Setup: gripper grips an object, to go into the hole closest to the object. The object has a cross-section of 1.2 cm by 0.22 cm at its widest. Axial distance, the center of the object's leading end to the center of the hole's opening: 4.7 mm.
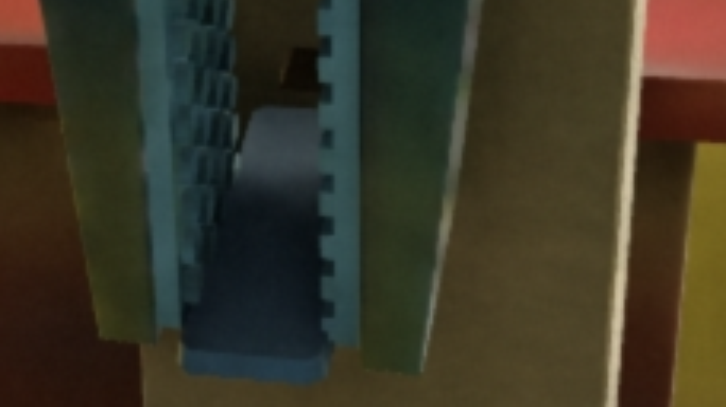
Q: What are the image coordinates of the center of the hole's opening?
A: (359, 74)
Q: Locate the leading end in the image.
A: (318, 116)
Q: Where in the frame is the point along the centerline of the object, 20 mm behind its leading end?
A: (279, 255)
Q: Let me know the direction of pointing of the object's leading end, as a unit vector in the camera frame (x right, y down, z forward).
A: [0.34, -0.56, 0.76]
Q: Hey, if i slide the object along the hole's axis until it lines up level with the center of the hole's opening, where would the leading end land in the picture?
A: (327, 89)
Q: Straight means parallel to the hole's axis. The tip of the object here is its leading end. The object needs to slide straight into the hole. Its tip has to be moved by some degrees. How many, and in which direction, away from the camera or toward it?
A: 4.7 degrees, away from the camera.
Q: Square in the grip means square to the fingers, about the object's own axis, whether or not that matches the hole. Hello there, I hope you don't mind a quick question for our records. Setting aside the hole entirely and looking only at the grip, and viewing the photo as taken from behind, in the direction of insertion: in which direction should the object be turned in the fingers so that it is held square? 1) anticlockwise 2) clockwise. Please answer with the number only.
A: 2
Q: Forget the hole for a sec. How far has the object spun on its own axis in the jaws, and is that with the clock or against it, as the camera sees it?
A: 3.0 degrees against the clock
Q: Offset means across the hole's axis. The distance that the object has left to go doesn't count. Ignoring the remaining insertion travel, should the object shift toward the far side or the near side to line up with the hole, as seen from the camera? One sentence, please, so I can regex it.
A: It should shift toward the near side.
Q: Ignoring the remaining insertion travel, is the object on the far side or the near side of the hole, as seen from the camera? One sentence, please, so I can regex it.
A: It is on the far side.
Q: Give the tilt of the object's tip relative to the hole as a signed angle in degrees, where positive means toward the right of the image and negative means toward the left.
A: -1.8°
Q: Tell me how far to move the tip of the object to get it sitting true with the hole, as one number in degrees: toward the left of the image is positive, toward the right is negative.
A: -1.8°
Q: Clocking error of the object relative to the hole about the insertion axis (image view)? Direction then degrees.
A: CCW 2.8 deg
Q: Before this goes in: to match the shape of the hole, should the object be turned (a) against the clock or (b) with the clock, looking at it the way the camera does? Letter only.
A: b
